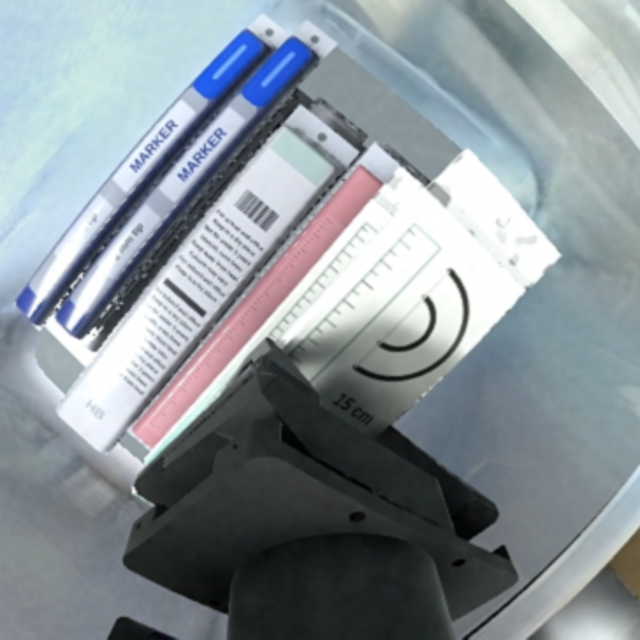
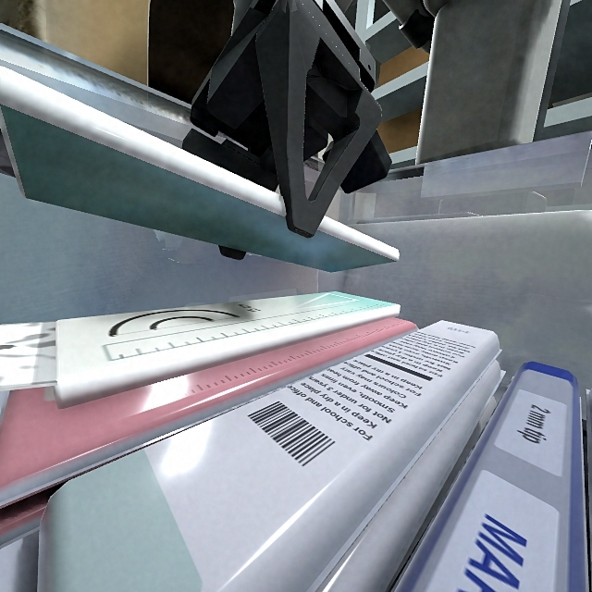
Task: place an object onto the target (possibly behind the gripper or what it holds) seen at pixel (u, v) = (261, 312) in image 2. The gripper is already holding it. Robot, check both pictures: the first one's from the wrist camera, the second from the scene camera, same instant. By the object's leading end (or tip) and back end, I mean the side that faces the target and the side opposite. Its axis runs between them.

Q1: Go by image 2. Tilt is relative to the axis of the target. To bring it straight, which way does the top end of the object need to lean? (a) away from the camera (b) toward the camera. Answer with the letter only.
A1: b
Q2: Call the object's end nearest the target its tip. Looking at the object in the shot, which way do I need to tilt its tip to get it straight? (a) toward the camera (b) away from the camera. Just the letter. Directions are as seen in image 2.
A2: b
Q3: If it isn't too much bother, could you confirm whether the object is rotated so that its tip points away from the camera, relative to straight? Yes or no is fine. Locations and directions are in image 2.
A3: No
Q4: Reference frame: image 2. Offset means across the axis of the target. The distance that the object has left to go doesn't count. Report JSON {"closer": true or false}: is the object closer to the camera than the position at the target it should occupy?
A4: {"closer": false}
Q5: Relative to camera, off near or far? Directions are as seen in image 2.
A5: Far
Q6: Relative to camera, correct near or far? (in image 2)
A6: Near
